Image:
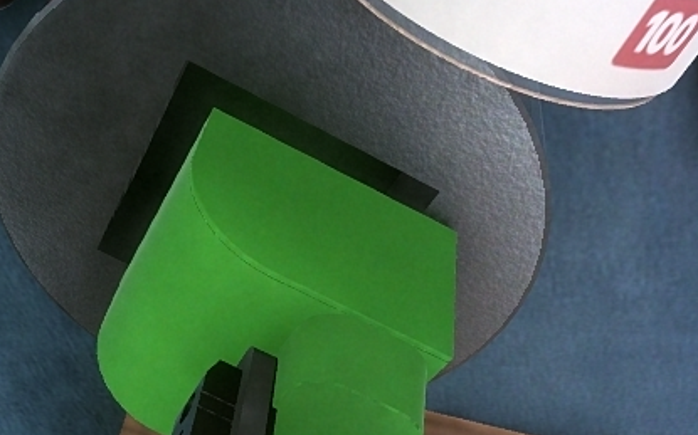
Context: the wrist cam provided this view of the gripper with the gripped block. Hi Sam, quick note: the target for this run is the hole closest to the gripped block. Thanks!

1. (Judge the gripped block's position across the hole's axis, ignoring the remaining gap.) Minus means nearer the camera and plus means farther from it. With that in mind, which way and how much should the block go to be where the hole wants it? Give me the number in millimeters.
-6 mm
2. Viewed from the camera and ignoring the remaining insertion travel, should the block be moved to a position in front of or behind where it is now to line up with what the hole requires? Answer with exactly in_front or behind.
in_front
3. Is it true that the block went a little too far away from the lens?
Yes
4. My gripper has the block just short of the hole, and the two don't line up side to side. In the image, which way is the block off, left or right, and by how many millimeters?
Right, 7 mm
